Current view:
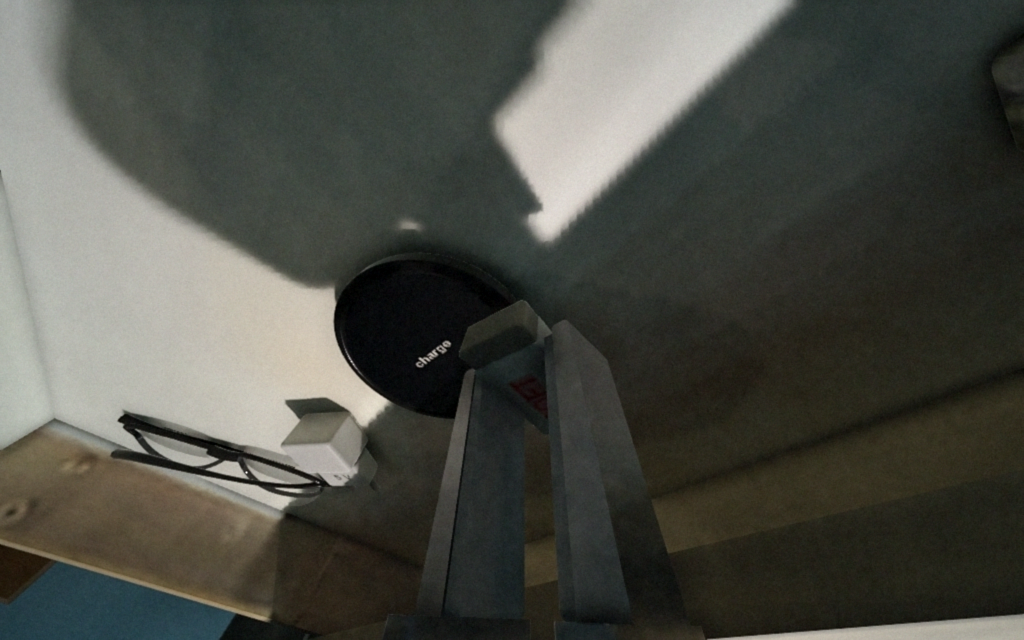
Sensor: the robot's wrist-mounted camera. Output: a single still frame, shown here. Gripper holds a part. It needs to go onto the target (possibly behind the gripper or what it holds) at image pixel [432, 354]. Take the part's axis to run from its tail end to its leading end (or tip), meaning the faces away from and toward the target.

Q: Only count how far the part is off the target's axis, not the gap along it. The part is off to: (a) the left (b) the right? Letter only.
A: b
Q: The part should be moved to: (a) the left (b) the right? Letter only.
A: a
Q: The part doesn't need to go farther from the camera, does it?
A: Yes, it does.
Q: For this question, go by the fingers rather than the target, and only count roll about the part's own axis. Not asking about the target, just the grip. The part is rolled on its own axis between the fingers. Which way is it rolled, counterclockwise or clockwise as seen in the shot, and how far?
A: Clockwise, 3°
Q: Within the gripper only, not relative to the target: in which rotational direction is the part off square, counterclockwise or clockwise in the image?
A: Clockwise
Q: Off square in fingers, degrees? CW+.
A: +3°
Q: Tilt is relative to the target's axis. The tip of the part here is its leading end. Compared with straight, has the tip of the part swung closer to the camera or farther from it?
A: closer
